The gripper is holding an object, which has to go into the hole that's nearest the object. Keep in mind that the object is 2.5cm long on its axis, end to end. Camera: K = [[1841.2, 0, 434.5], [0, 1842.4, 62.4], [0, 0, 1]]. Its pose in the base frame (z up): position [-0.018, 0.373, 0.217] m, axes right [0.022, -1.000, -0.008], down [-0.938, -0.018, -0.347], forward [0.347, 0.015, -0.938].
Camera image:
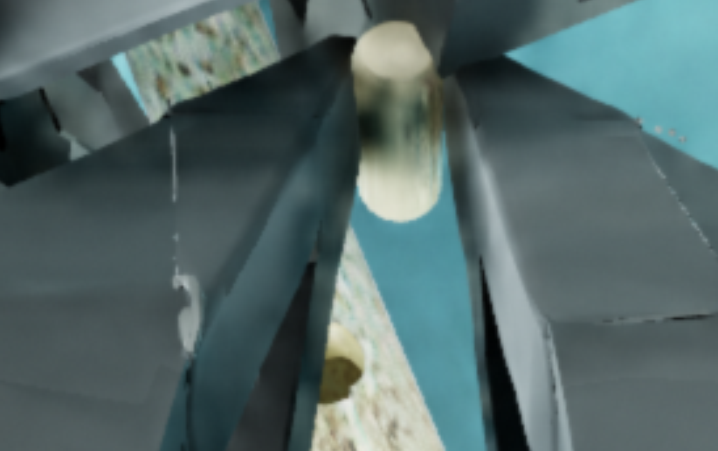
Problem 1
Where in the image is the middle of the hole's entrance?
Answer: [326, 363]

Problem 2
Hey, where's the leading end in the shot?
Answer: [399, 194]

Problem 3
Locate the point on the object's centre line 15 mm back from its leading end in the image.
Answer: [398, 109]

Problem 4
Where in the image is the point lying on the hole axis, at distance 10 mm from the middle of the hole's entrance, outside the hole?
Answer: [320, 343]

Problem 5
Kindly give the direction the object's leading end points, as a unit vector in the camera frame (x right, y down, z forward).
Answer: [-0.01, 0.57, 0.82]

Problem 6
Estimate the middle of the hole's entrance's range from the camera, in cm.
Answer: 19.0 cm

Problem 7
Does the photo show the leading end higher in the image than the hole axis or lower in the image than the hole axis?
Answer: higher

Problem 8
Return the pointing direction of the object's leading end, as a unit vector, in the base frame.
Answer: [-0.24, 0.01, -0.97]

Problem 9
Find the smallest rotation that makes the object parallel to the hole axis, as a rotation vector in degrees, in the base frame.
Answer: [-1, -14, 0]

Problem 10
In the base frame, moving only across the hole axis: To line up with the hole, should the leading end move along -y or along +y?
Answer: +y

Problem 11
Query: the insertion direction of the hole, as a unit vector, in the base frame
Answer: [0.00, 0.00, -1.00]

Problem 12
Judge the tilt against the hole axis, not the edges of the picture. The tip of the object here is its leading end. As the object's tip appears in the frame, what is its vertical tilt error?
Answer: Tip tilted down

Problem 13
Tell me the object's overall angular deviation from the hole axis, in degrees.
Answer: 14.1
